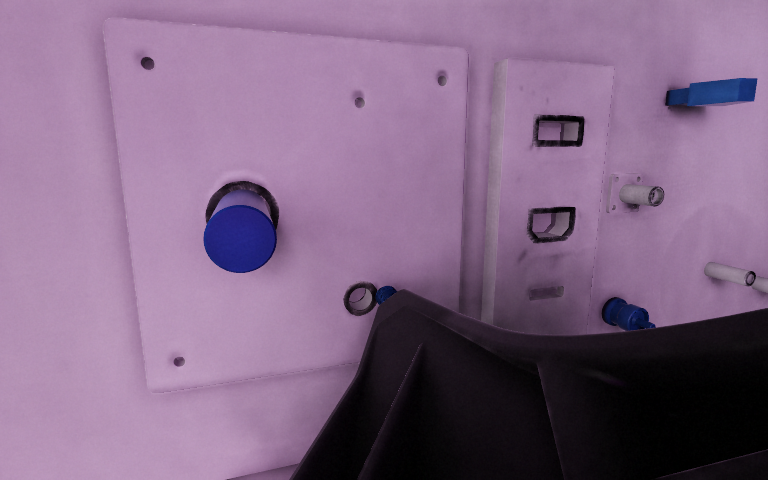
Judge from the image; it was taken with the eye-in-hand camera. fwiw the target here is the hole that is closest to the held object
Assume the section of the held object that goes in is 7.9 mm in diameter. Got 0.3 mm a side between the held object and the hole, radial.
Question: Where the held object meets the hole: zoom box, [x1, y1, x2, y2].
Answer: [350, 240, 450, 340]
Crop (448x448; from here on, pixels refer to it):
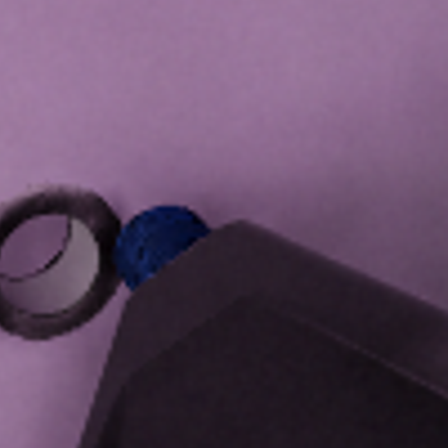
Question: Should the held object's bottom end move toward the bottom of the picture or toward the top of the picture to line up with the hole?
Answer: down
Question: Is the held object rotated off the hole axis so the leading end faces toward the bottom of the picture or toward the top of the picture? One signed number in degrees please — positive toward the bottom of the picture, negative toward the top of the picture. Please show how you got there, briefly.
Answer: Leading end at [160, 248]
10 mm back along its center line: [200, 294]
If it were straight, that would be at [202, 290]
The difference has a component of 4.2 px toward the bottom of the picture
At about 12.57 px/mm, that's 4.2 / 12.57 = 0.3 mm
Its rear end leans asin(0.3 / 10) = 2° that way, so its leading end points toward the top of the picture
=> -2
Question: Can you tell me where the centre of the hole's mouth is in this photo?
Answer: [49, 266]
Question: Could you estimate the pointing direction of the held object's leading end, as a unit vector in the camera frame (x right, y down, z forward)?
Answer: [-0.29, -0.23, 0.93]
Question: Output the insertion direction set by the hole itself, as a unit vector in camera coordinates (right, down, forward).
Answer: [-0.31, -0.19, 0.93]
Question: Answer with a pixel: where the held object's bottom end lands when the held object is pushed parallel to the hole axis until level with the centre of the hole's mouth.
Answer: [155, 242]
